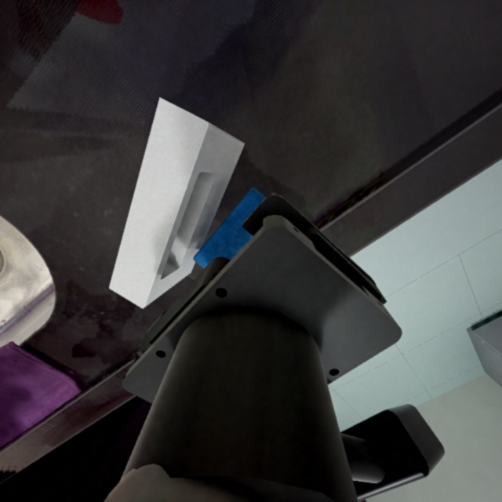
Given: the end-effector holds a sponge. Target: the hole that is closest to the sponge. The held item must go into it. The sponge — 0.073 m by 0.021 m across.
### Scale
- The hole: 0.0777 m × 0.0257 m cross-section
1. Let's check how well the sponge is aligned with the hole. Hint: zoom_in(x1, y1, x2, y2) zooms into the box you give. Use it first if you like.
zoom_in(100, 140, 280, 320)
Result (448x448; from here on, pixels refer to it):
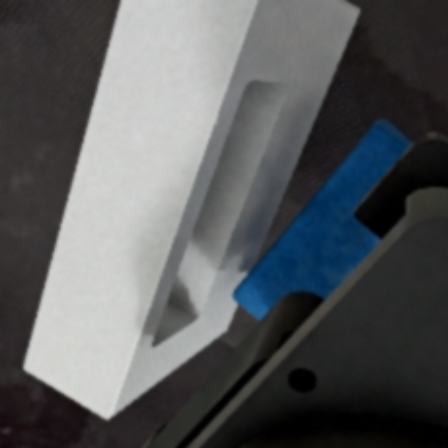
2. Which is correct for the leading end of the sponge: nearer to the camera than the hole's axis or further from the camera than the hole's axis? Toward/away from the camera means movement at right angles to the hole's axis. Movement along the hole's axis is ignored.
Further
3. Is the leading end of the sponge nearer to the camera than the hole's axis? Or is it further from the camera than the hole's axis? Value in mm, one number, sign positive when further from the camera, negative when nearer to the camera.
27
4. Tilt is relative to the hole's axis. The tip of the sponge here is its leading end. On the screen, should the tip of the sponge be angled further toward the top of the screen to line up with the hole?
No
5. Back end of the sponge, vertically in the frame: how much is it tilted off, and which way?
11.0°, down
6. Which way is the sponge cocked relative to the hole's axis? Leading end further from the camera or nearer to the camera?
Nearer
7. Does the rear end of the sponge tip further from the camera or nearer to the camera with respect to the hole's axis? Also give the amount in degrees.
Further, 14.6 degrees
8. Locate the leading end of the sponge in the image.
[303, 207]
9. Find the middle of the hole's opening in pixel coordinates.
[219, 219]
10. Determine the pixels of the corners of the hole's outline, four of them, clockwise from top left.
[247, 79], [291, 83], [198, 318], [149, 351]
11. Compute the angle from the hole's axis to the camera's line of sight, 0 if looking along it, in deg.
69.2 degrees
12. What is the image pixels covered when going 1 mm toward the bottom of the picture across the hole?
3.7
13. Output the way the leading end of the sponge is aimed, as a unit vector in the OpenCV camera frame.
[-0.75, -0.63, -0.17]
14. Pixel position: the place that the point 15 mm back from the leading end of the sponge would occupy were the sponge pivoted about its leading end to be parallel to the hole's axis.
[344, 230]
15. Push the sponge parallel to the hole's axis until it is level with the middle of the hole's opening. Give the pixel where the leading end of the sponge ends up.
[271, 190]
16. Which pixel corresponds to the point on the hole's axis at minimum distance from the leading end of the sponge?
[256, 239]
